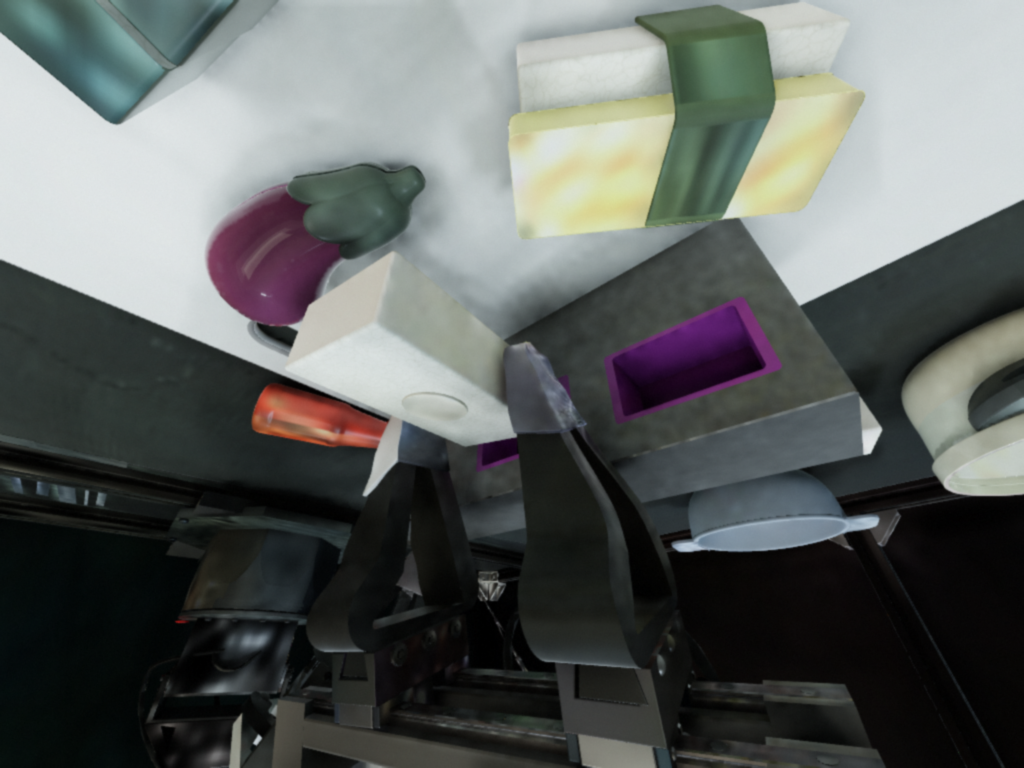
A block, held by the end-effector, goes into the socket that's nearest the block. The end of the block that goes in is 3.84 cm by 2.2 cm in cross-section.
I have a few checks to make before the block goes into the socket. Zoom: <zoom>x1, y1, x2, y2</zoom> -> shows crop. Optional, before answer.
<zoom>250, 150, 690, 590</zoom>
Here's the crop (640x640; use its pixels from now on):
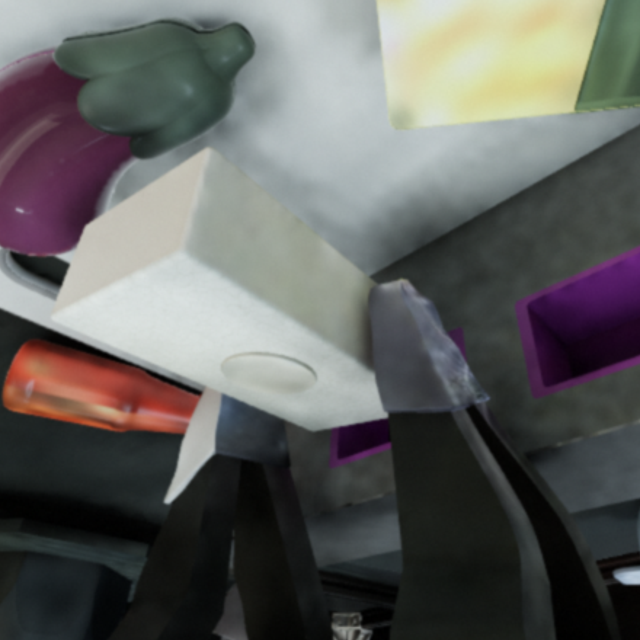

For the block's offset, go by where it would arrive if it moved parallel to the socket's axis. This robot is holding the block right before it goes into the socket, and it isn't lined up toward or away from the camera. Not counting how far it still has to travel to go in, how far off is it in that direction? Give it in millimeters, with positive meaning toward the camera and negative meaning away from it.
+1.5 mm

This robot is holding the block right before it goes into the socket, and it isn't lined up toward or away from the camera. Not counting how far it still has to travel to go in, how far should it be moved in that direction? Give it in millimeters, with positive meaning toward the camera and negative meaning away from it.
-1.5 mm

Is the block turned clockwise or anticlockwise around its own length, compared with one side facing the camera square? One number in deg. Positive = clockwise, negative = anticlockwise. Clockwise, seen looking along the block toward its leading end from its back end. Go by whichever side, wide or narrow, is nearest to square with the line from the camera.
-35

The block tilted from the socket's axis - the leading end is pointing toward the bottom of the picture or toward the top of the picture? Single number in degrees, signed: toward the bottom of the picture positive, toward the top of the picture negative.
-1

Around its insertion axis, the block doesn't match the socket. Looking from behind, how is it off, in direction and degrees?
Clockwise by 7°

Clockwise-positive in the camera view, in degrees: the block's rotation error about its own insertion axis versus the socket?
7°

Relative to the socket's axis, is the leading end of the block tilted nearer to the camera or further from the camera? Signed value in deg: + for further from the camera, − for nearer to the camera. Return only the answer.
+7

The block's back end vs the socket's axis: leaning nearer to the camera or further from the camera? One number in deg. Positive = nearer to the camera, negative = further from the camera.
+7

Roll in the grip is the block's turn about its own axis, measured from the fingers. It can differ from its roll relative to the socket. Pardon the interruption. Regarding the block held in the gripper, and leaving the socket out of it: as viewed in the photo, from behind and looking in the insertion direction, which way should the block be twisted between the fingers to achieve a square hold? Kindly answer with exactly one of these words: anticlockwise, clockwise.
anticlockwise

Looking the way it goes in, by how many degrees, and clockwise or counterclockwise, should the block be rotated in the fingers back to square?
It should be rotated 7° counterclockwise back to square.

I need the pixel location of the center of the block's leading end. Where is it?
[371, 383]

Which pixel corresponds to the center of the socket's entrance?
[394, 399]

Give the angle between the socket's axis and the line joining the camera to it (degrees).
47°

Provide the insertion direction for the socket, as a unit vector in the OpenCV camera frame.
[0.63, 0.46, 0.63]

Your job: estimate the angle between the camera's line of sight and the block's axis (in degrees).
43°

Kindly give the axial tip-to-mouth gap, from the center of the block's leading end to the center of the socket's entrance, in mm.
11.6 mm

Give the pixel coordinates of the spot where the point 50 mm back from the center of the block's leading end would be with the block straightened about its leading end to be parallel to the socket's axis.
[217, 283]

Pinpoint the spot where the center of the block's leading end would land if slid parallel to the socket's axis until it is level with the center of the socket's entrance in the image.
[397, 400]
